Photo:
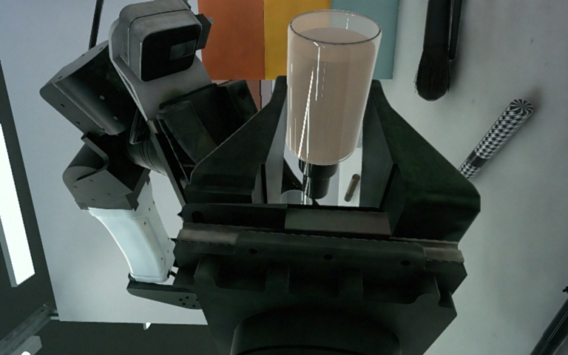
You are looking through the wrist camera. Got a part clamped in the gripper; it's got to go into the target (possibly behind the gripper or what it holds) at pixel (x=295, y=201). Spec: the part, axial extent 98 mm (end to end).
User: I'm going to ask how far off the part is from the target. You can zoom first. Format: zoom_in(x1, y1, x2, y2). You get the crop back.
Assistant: zoom_in(200, 120, 370, 290)
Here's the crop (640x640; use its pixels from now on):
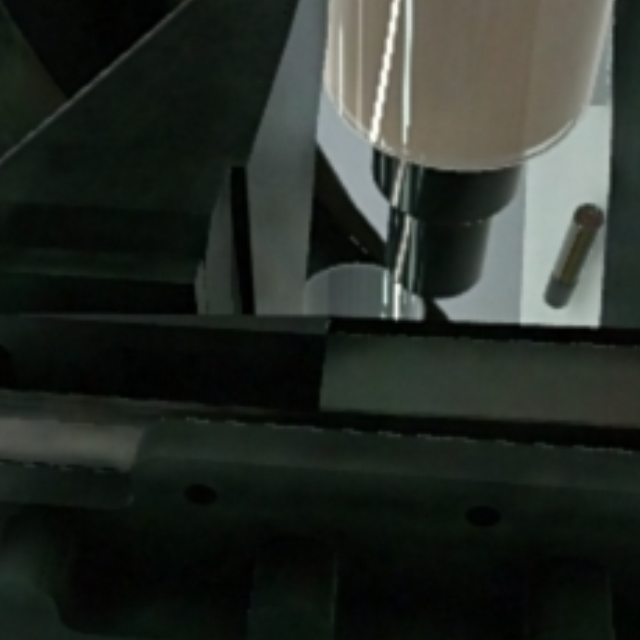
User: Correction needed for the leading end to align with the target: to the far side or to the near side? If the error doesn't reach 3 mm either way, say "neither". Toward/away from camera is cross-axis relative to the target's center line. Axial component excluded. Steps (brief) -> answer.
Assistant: Leading end at (434, 266), target at (360, 306)
Gap along the axis ≈ 16.6 mm
Pushed straight in, it lands at (425, 336)
Its miss has a component of 22.7 px to the near side
Scale that way ≈ 4.09 px/mm
Offset = 22.7 / 4.09 = 5.6 mm
Final answer: far side
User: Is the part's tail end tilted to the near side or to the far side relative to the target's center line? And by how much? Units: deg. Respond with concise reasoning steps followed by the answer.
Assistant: Leading end at (434, 266)
30 mm back along its center line: (451, 126)
If it were straight, that would be at (453, 116)
The difference has a component of 9.9 px to the near side
At about 4.0 px/mm, that's 9.9 / 4.0 = 2.5 mm
Its tail end leans asin(2.5 / 30) = 5° that way, so its leading end points to the far side
Final answer: 5 degrees to the near side
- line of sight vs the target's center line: 45 degrees
